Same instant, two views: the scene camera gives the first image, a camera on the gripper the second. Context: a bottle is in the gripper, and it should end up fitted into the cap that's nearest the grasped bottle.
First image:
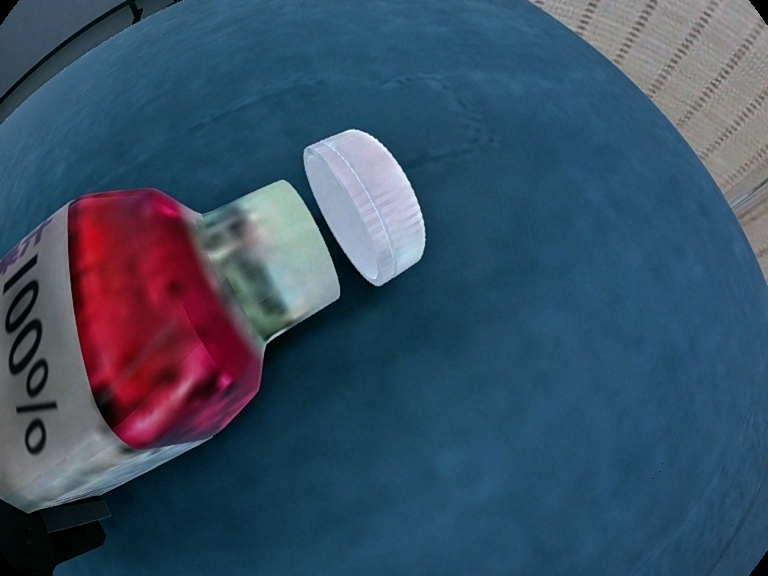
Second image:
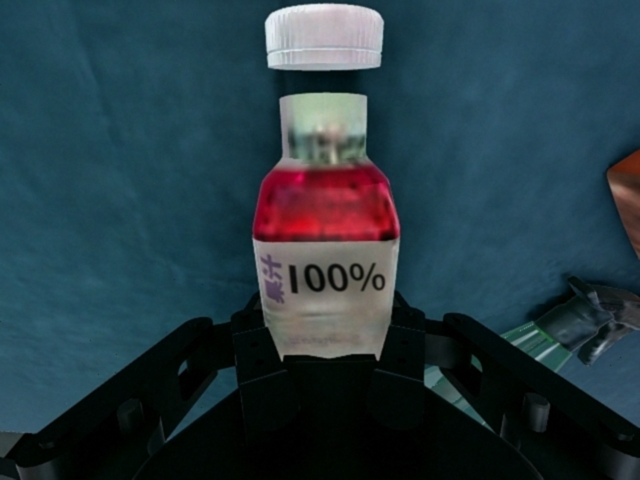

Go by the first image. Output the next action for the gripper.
Swing the bottle's rear end 2 degrees down in the image and 7 degrees away from the camera, pivoting on its leading end. Move the bottle 0.9 mm up in the image and 2.0 mm towards the camera. Then guide it straight in.
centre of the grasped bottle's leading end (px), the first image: (306, 240)
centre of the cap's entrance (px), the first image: (340, 218)
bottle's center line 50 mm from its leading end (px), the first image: (137, 336)
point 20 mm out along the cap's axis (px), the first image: (269, 257)
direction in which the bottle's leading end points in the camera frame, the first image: [0.81, -0.47, 0.34]
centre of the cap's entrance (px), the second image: (324, 66)
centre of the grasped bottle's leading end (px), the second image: (323, 98)
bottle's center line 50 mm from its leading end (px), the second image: (324, 220)
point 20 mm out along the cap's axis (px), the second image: (323, 127)
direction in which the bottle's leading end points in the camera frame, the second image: [-0.02, -0.91, -0.42]
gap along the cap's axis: 9.8 mm
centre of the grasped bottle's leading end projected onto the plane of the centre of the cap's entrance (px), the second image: (323, 67)
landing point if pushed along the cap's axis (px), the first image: (340, 222)
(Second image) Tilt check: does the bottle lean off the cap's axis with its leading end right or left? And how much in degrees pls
left, 1 degree
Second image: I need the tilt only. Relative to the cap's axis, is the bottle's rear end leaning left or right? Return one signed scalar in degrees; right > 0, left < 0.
1
